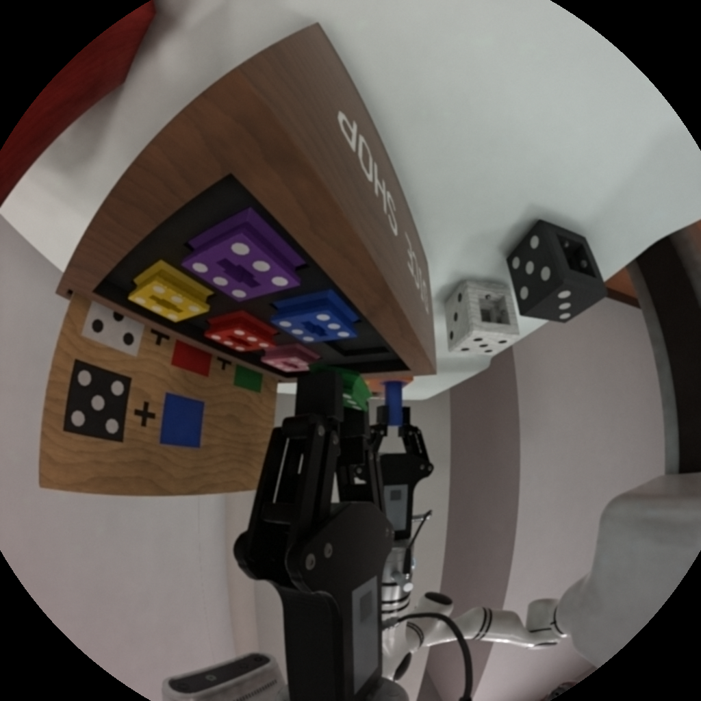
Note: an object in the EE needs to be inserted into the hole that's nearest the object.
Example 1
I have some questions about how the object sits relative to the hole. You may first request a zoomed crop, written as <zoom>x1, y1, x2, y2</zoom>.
<zoom>240, 270, 430, 460</zoom>
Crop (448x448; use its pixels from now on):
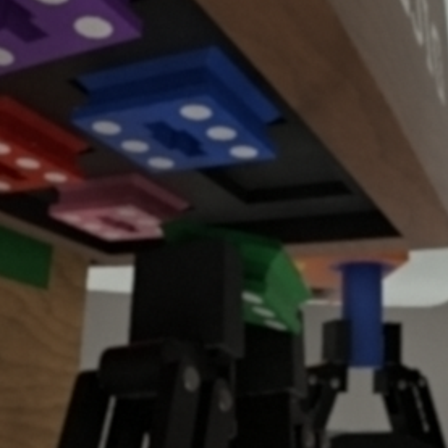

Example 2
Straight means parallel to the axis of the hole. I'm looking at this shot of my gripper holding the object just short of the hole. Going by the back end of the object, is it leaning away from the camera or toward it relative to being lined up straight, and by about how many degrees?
Toward the camera, 5°

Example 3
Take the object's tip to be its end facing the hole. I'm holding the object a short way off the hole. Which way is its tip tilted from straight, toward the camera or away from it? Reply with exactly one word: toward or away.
away

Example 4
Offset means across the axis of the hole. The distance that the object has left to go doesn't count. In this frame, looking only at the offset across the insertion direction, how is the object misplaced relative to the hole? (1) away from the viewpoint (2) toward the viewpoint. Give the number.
2

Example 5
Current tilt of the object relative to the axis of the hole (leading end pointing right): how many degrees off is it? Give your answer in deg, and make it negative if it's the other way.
+16

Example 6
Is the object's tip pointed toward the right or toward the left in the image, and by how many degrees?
Toward the right, 16°

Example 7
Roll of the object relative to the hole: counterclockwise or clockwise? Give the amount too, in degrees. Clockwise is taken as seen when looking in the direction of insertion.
5 degrees clockwise

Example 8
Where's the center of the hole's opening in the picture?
(276, 181)

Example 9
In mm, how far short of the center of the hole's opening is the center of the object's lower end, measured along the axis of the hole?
18.5 mm

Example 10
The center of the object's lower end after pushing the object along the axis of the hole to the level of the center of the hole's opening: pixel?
(247, 166)
